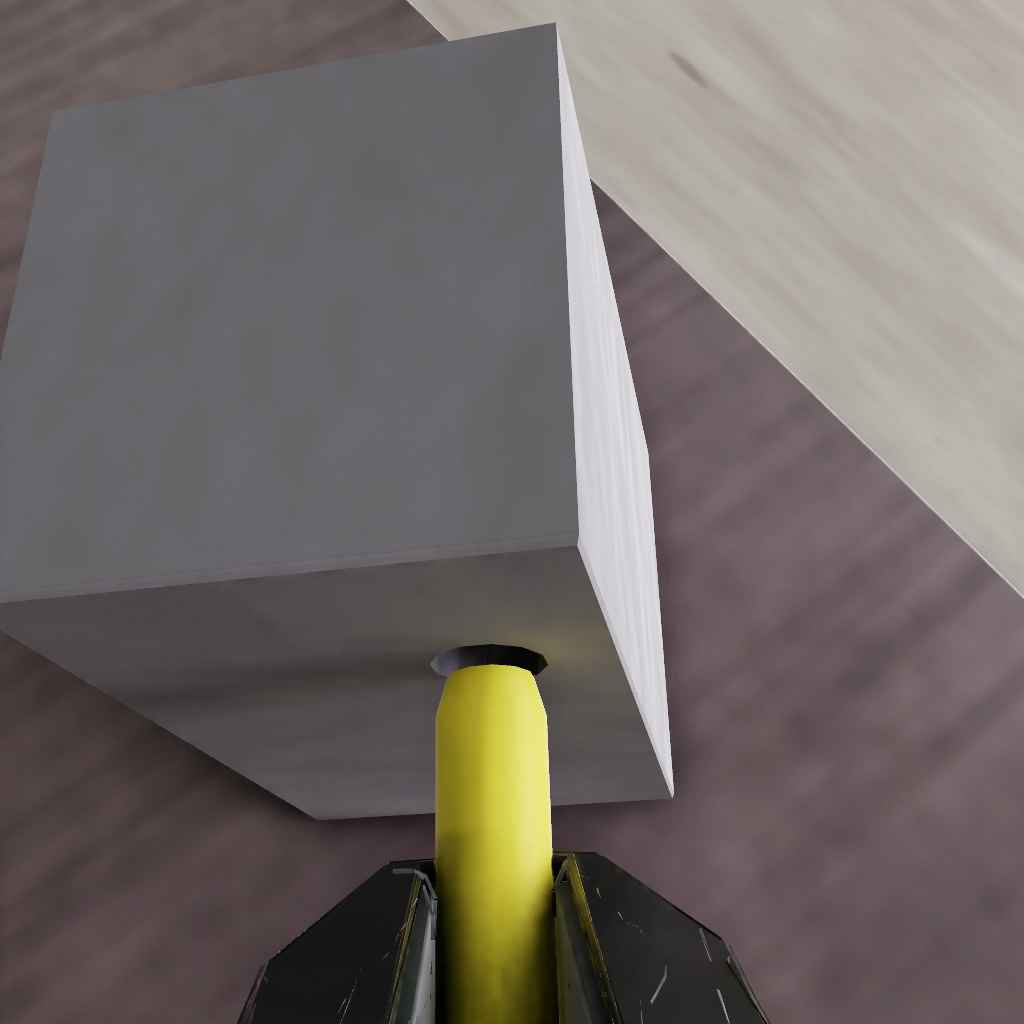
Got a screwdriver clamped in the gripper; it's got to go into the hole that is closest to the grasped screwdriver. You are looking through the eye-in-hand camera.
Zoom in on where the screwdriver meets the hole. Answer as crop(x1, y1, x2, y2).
crop(160, 404, 780, 1024)
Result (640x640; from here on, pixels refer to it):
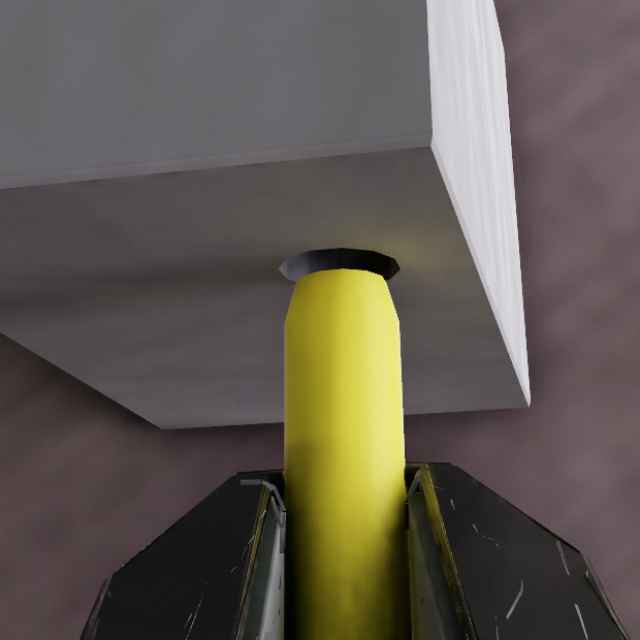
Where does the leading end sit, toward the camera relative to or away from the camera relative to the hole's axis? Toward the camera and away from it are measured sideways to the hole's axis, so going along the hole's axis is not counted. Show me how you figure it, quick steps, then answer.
Leading end at [341, 283], hole at [339, 268]
Gap along the axis ≈ 1.7 mm
Pushed straight in, it lands at [341, 261]
Its miss has a component of 7.5 px toward the camera
Scale that way ≈ 4.44 px/mm
Offset = 7.5 / 4.44 = 1.7 mm
Answer: toward
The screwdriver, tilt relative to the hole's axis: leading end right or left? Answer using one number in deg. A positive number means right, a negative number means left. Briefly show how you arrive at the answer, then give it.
Leading end at [341, 283]
20 mm back along its center line: [346, 570]
If it were straight, that would be at [343, 569]
The difference has a component of 3.7 px right
At about 14.95 px/mm, that's 3.7 / 14.95 = 0.2 mm
Its tail end leans asin(0.2 / 20) = 1° that way, so its leading end points left
Answer: -1
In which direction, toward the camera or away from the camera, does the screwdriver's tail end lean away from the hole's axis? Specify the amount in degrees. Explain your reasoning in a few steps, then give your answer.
Leading end at [341, 283]
20 mm back along its center line: [346, 570]
If it were straight, that would be at [343, 569]
The difference has a component of 0.5 px away from the camera
At about 1.68 px/mm, that's 0.5 / 1.68 = 0.3 mm
Its tail end leans asin(0.3 / 20) = 1° that way, so its leading end points toward the camera
Answer: 1° away
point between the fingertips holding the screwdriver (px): [344, 491]
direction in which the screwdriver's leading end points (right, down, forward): [-0.03, -0.90, 0.43]
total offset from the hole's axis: 1.7 mm
